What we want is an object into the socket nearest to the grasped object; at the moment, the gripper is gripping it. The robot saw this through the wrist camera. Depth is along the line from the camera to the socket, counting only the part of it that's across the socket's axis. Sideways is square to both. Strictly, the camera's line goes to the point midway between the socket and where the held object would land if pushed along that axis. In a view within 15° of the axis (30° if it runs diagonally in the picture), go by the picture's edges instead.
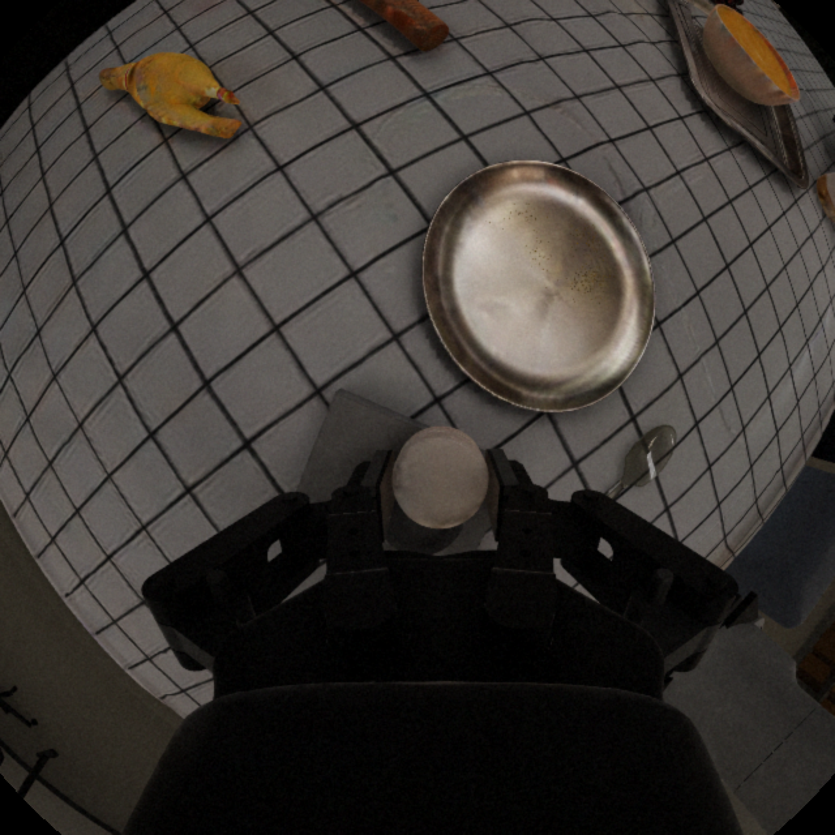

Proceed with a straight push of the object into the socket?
Not yet. Swing the object's back end 8 deg right and 4 deg to the far side, pivoting on its leading end. Move the object 14.7 mm left and 20.1 mm to the far side. Then slide it straight in.
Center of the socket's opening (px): (422, 515)
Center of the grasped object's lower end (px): (440, 470)
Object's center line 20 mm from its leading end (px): (440, 484)
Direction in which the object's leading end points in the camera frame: [0.06, -0.12, 0.99]
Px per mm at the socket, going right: 2.2
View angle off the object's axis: 15 deg
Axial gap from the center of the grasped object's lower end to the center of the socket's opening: 7.8 mm
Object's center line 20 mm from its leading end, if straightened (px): (448, 485)
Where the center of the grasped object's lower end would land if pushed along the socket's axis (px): (437, 466)
